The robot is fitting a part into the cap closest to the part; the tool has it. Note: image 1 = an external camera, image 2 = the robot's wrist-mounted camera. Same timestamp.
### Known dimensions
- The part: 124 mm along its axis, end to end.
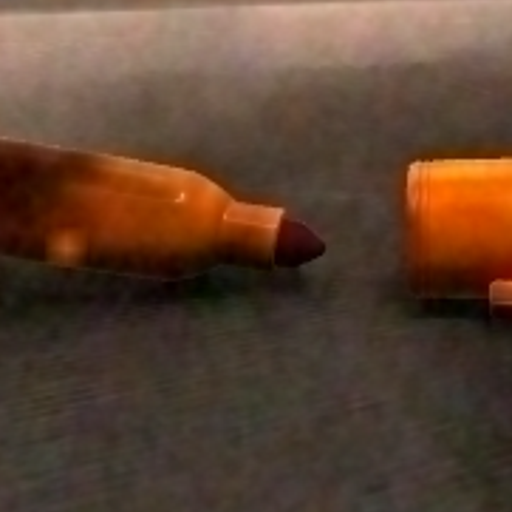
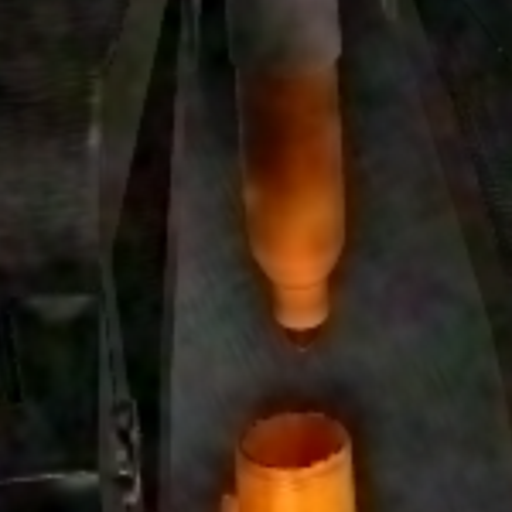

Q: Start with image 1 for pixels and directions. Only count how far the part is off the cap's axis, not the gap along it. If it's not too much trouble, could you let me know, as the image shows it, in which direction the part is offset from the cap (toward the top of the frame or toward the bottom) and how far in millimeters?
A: Toward the bottom of the frame, 1.9 mm
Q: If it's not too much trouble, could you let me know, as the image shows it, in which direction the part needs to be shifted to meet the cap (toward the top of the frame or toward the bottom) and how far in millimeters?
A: Toward the top of the frame, 1.9 mm
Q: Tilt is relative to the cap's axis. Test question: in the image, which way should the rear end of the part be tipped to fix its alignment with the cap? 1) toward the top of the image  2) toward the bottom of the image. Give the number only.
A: 2
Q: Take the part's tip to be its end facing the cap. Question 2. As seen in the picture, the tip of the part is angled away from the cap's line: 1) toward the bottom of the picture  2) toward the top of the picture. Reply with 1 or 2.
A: 1
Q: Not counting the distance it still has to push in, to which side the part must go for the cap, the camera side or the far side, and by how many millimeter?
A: To the camera side, 3.0 mm.
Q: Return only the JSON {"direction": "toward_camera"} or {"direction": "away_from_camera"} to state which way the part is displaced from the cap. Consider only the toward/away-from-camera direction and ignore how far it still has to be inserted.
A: {"direction": "away_from_camera"}
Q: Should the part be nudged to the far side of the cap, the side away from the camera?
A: No
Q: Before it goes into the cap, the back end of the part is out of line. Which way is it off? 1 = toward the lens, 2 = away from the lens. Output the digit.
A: 1
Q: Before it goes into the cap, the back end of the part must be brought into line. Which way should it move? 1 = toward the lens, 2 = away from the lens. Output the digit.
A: 2
